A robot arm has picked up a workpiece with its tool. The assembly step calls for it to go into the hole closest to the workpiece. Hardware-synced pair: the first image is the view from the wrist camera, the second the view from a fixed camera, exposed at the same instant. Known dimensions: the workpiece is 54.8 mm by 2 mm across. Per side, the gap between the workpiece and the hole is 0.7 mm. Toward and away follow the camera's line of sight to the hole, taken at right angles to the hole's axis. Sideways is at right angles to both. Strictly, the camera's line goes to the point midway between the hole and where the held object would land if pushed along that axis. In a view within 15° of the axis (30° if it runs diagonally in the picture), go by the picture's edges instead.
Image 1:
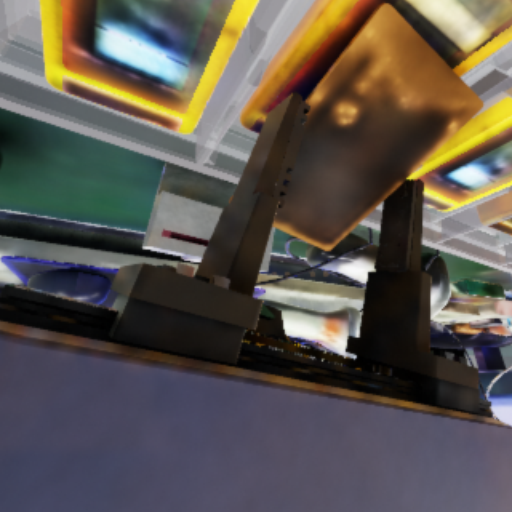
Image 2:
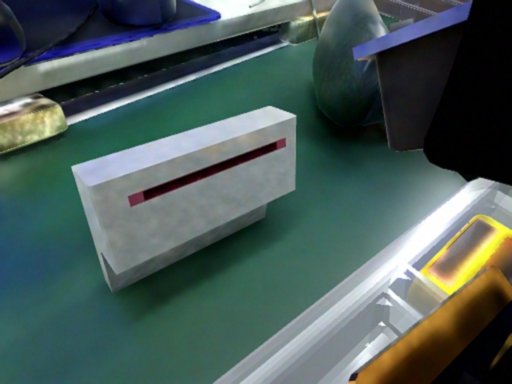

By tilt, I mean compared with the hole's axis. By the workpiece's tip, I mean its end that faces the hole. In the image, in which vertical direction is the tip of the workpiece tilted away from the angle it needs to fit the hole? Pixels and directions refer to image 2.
Up
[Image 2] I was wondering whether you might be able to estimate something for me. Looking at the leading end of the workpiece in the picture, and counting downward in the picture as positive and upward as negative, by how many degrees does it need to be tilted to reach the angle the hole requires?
+28°
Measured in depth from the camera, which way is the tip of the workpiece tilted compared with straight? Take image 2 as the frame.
Toward the camera
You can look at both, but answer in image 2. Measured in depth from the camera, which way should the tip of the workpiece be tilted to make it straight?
Away from the camera
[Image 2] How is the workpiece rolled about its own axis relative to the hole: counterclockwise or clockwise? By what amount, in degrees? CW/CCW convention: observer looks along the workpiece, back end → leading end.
Clockwise, 7°
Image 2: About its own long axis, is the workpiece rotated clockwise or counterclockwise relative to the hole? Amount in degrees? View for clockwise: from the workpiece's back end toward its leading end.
Clockwise, 7°
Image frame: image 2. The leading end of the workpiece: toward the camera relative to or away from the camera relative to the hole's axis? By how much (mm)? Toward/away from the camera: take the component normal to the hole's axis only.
Away, 0.4 mm
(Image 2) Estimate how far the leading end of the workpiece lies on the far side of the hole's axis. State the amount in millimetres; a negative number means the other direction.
0.4
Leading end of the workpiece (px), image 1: [282, 229]
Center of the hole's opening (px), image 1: [213, 244]
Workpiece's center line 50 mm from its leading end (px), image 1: [361, 143]
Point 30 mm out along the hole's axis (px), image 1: [232, 241]
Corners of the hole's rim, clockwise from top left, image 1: [171, 231], [252, 251], [251, 256], [169, 237]
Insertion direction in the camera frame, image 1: [-0.55, 0.21, 0.81]
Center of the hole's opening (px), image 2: [217, 168]
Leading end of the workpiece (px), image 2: [433, 310]
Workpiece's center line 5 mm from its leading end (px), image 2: [448, 333]
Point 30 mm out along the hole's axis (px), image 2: [271, 202]
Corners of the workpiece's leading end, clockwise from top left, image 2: [344, 379], [487, 265], [494, 263], [351, 378]
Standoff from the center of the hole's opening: 82.5 mm
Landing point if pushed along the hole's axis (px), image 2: [217, 170]
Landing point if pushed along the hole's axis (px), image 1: [214, 243]
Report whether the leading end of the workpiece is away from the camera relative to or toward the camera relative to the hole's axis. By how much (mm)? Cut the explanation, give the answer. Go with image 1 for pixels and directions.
Away, 0.5 mm
